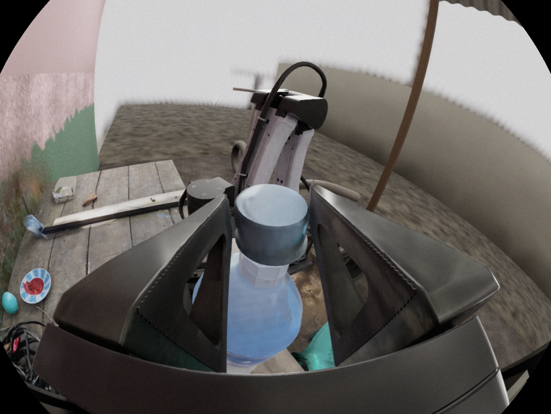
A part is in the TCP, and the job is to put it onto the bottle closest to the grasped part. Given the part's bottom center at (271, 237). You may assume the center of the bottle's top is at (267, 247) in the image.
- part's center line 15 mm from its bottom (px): (274, 213)

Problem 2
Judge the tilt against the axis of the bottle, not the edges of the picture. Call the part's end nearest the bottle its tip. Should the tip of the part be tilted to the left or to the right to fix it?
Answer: The tip should be tilted to the left.

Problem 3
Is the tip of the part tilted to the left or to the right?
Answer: The tip is tilted to the right.

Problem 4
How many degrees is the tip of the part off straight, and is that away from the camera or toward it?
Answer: 5.8°, away from the camera
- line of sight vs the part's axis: 44.0 degrees

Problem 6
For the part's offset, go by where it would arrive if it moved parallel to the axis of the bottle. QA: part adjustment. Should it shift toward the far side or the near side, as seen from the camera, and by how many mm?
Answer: Far side, 6 mm
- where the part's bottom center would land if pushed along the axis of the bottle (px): (266, 256)
